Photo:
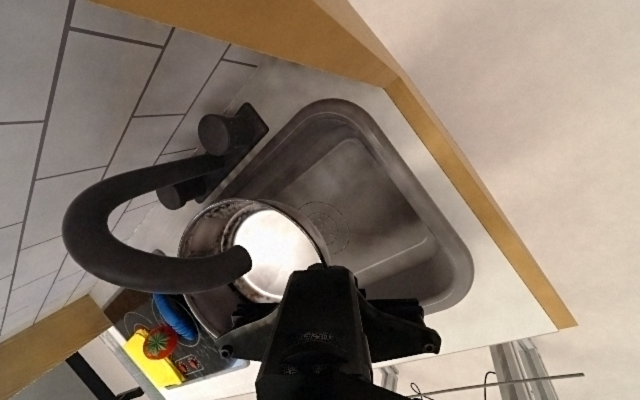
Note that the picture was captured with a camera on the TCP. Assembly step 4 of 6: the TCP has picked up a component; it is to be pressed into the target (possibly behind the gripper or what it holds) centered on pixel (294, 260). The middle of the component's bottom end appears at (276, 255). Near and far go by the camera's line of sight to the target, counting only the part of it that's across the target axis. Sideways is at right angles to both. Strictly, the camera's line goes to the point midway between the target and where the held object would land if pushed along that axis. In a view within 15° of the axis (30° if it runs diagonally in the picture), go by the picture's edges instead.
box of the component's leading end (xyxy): [232, 206, 324, 299]
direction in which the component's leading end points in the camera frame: [0.24, -0.21, 0.95]
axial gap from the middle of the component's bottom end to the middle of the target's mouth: 10.6 mm
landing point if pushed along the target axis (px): (282, 248)
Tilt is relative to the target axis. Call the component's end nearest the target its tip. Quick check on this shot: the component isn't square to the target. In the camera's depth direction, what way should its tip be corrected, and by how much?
Toward the camera, 12°
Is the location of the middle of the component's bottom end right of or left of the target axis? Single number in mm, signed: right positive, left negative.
-14.7
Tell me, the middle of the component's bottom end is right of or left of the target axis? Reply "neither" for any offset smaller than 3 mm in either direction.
left
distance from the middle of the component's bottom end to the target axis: 14.7 mm
